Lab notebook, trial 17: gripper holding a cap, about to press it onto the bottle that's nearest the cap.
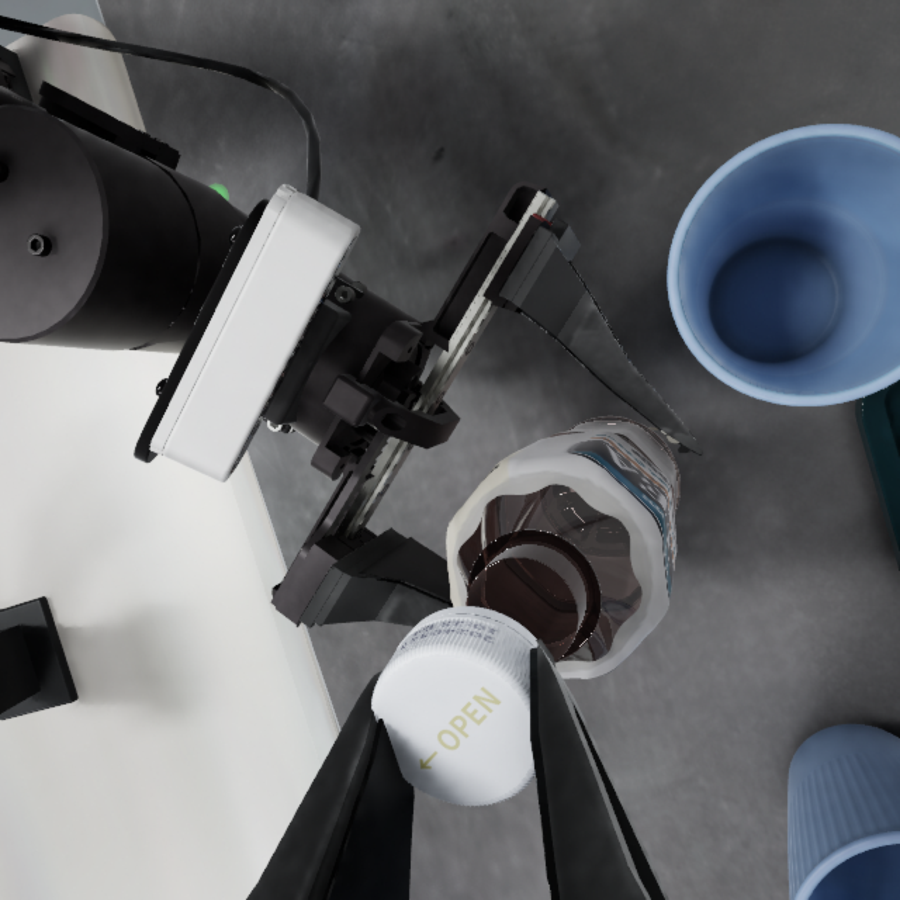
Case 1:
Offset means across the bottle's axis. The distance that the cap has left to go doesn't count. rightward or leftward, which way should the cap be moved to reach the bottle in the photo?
rightward
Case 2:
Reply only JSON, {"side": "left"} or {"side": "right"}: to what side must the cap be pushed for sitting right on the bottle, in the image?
{"side": "right"}
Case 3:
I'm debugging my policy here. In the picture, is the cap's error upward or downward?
Downward
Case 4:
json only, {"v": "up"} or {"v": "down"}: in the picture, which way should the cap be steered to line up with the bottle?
{"v": "up"}
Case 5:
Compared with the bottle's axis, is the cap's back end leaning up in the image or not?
no
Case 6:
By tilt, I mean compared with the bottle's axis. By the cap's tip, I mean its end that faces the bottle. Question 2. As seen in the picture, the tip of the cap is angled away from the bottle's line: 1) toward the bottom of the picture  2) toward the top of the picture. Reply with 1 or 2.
2
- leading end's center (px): [476, 681]
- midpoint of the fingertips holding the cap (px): [463, 678]
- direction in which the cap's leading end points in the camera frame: [0.27, -0.24, 0.93]
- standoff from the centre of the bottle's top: 25 mm
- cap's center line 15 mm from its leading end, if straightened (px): [452, 717]
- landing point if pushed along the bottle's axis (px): [507, 635]
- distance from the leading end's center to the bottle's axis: 6 mm
